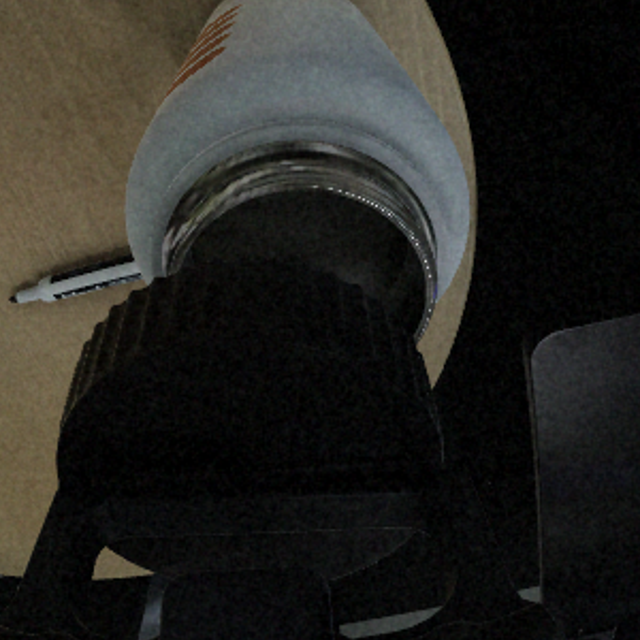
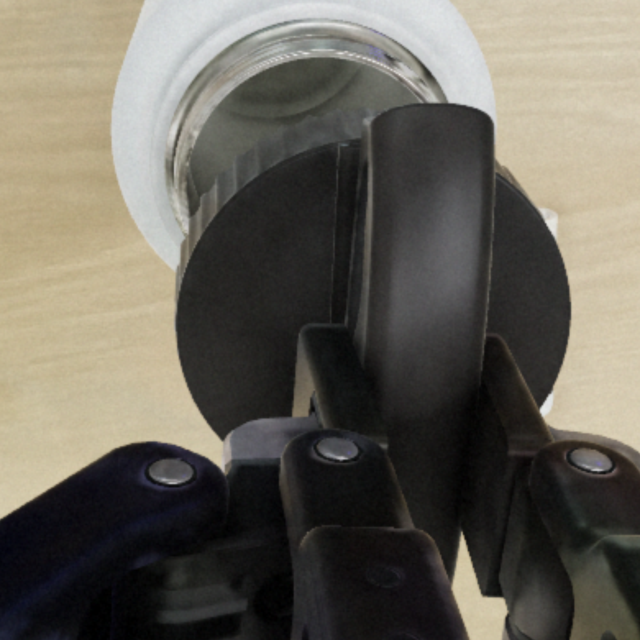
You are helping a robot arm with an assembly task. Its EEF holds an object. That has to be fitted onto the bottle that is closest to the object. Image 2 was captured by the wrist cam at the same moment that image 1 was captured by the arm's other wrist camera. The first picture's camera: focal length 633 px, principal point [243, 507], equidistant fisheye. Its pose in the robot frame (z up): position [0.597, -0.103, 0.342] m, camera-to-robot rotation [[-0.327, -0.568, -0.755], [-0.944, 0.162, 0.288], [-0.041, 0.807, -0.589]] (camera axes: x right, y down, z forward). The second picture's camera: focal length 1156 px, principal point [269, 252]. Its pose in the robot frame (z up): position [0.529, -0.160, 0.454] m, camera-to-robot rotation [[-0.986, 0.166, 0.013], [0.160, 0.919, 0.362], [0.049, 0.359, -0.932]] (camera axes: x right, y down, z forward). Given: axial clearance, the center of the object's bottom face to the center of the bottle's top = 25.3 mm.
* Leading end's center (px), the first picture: [251, 411]
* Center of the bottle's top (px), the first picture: [302, 304]
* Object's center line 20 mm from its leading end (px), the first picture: [250, 492]
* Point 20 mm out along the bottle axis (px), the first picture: [304, 364]
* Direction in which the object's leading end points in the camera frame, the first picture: [0.02, -0.80, 0.60]
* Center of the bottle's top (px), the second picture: [318, 188]
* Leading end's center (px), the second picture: [361, 286]
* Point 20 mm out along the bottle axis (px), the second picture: [328, 221]
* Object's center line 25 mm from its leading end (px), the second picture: [377, 341]
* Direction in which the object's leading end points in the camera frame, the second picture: [-0.04, -0.34, 0.94]
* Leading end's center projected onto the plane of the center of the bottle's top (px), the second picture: [346, 239]
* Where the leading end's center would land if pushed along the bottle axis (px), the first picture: [255, 330]

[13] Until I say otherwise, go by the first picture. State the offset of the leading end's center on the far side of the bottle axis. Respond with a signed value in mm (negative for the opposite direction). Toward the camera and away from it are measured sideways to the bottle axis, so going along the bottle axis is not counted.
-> 7.3

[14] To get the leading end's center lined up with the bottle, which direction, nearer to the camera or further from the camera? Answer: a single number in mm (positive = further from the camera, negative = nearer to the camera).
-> -7.3

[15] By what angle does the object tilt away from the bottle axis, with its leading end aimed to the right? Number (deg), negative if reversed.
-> -1

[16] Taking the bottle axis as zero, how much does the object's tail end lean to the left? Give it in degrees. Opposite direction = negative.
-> -1
